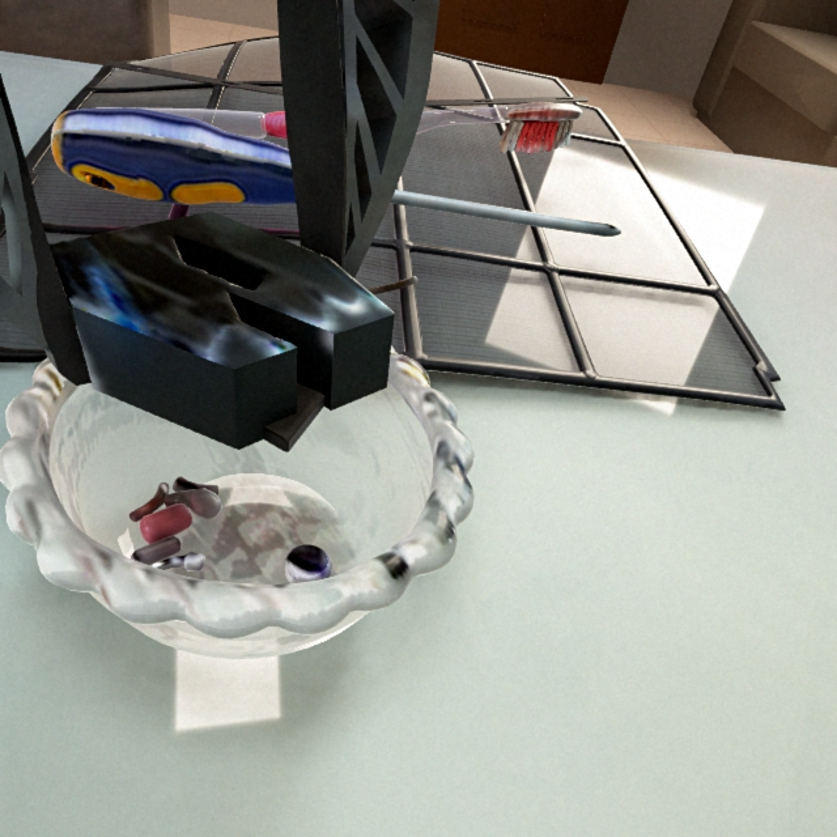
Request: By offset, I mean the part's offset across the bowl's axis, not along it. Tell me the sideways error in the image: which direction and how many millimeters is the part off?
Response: Left, 6.0 mm

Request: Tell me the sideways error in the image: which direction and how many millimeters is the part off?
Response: Left, 6.0 mm

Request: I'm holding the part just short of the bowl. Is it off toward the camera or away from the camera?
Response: It's off away from the camera.
